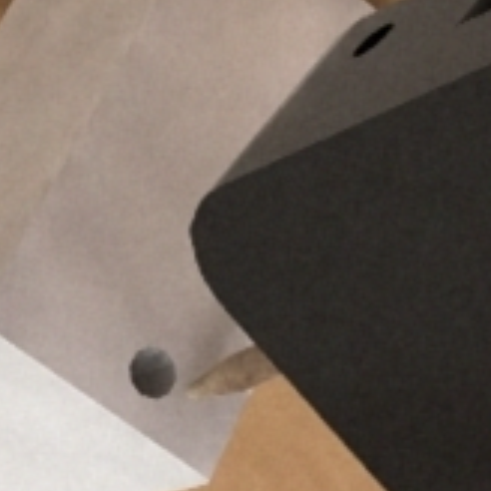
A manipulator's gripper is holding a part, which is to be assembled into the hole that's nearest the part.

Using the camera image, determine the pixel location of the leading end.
(192, 392)

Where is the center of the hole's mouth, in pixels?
(152, 372)

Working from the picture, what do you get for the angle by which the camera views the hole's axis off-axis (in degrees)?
32.6

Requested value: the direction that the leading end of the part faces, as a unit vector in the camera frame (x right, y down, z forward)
[-0.73, 0.37, 0.57]

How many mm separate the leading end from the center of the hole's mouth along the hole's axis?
0.2 mm

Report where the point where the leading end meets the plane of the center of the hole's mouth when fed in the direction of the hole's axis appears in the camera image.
(191, 392)

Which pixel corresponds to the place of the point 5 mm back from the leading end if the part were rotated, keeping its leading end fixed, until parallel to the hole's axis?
(218, 384)

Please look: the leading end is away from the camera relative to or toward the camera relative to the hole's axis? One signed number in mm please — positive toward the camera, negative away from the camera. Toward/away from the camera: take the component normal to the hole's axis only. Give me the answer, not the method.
-3.8

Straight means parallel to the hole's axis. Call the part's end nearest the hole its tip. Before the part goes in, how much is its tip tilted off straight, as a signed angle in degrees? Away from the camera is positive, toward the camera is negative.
-7.7°

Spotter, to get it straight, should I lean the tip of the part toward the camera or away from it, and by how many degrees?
Away from the camera, 7.7°

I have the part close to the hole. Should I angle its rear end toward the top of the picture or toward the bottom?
Bottom
